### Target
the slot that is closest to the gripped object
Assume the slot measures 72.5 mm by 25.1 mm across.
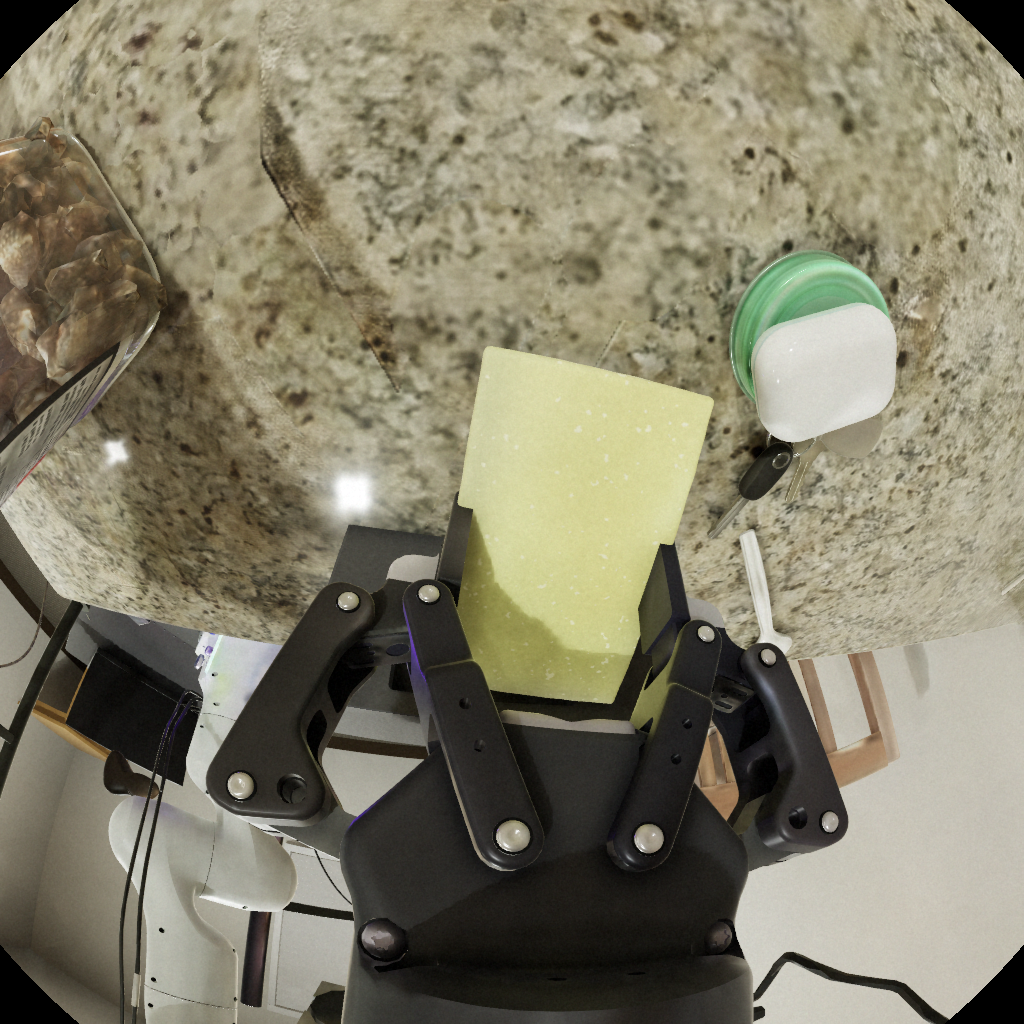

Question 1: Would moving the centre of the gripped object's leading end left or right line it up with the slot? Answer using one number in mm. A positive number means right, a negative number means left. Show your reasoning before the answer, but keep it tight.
Leading end at (524, 679), slot at (485, 671)
Gap along the axis ≈ 4.1 mm
Pushed straight in, it lands at (522, 684)
Its miss has a component of 38.9 px right
Scale that way ≈ 2.58 px/mm
Offset = 38.9 / 2.58 = 15.1 mm
Answer: -15.1
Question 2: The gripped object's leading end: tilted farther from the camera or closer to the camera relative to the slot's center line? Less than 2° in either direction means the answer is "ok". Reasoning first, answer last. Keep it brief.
Leading end at (524, 679)
50 mm back along its center line: (554, 564)
If it were straight, that would be at (556, 603)
The difference has a component of 43.8 px farther from the camera
At about 2.38 px/mm, that's 43.8 / 2.38 = 18.4 mm
Its tail end leans asin(18.4 / 50) = 22° that way, so its leading end points closer to the camera
Answer: Closer
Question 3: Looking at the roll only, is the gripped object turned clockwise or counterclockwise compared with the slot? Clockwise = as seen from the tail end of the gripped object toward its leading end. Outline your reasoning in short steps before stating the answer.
Across its leading end, its midline runs from (435, 665) to (608, 688)
Matched to the slot, that would run from (434, 669) to (607, 685)
So it's rolled about 4° clockwise
Answer: Clockwise
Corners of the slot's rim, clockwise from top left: (396, 634), (572, 652), (577, 706), (387, 689)
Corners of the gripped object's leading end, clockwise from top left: (439, 649), (604, 672), (613, 706), (431, 682)
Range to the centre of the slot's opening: 18.3 cm
